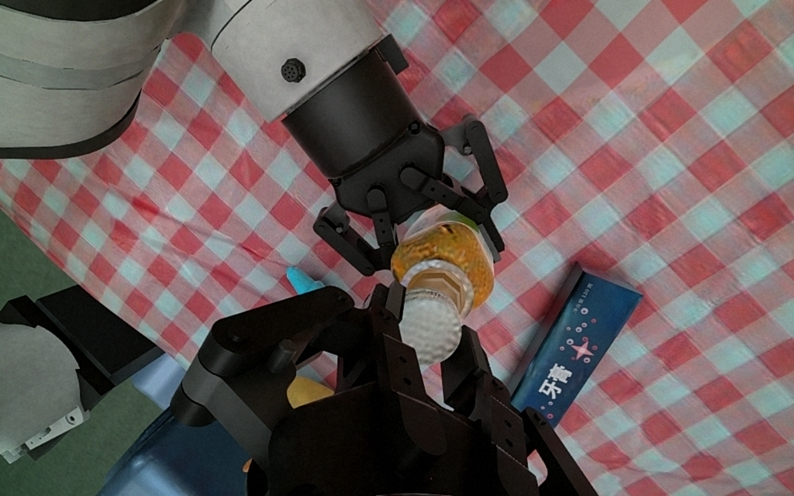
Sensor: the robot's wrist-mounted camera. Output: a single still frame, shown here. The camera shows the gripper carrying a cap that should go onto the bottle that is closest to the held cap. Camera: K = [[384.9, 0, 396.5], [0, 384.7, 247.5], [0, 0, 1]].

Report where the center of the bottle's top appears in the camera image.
[433, 303]
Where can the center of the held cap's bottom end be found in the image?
[423, 320]
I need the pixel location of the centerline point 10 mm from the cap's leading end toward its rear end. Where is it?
[423, 329]
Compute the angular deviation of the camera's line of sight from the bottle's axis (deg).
24 degrees
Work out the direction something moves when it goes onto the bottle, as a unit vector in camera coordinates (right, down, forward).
[0.19, -0.26, 0.95]
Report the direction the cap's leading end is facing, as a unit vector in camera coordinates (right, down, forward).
[0.05, -0.27, 0.96]
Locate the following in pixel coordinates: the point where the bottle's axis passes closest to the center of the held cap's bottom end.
[429, 317]
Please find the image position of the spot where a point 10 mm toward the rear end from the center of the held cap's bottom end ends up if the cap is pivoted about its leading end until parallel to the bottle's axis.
[420, 329]
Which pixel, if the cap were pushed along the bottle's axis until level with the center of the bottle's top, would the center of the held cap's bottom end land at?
[427, 306]
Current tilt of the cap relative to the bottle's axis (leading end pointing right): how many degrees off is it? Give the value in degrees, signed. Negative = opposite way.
-8
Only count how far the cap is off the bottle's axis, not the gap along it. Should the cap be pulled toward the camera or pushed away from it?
pulled
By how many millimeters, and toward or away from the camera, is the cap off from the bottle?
2.4 mm away from the camera.
